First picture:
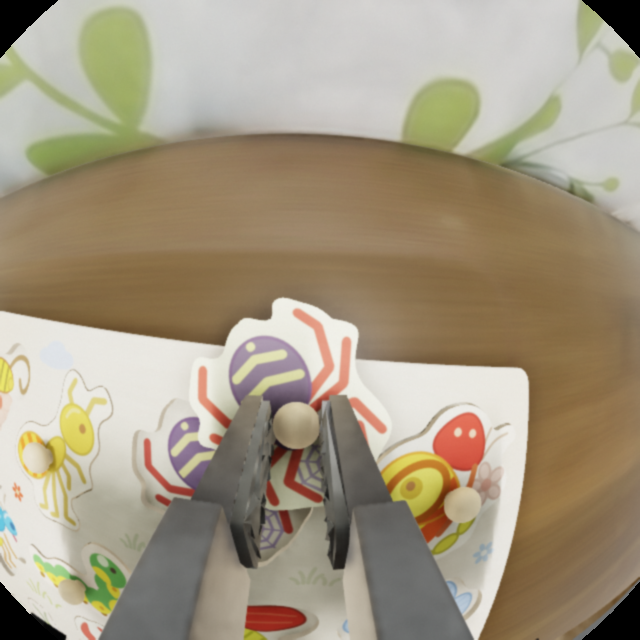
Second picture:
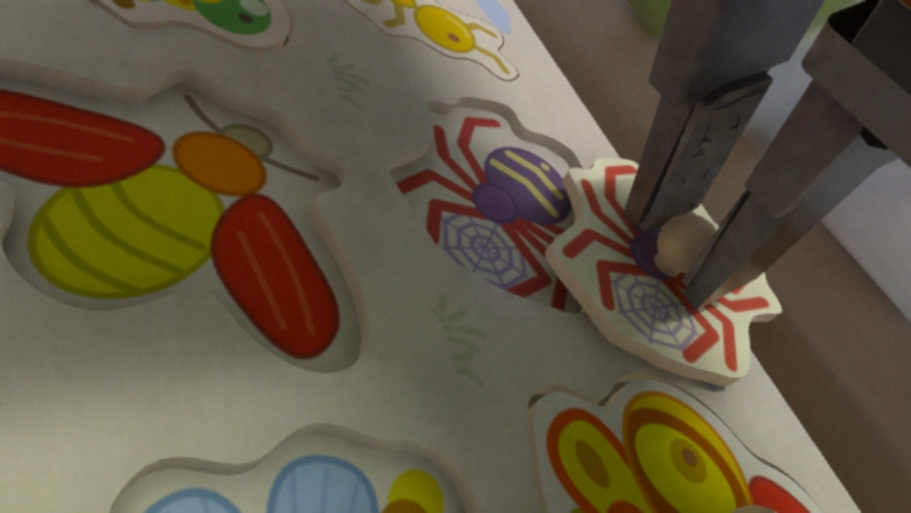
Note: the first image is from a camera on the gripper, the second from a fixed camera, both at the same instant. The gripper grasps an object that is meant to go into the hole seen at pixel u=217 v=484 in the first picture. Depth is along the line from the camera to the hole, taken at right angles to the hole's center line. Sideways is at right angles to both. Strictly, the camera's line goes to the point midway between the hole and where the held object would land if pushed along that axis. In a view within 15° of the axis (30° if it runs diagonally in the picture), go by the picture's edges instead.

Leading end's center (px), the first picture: (291, 407)
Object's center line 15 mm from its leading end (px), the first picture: (288, 413)
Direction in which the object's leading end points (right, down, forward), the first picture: [-0.05, 0.21, 0.98]
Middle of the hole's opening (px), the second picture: (525, 195)
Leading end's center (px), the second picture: (662, 266)
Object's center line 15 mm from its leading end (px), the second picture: (706, 222)
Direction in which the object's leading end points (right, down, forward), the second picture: [-0.42, 0.62, 0.66]
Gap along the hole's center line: 2.3 mm
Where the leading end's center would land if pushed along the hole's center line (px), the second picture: (655, 272)
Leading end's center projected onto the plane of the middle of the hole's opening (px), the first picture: (291, 407)
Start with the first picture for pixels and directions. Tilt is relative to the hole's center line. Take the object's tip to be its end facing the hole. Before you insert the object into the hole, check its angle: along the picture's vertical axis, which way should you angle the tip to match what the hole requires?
Down
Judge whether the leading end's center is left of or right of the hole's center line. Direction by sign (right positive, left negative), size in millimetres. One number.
23.7
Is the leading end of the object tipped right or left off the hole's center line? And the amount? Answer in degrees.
Right, 1 deg
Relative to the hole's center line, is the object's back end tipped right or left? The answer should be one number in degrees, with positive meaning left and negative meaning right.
1
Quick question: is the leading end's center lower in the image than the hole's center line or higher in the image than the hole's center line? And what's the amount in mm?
Higher, 26.4 mm
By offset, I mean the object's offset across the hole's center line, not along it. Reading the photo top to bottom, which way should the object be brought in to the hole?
Toward the bottom
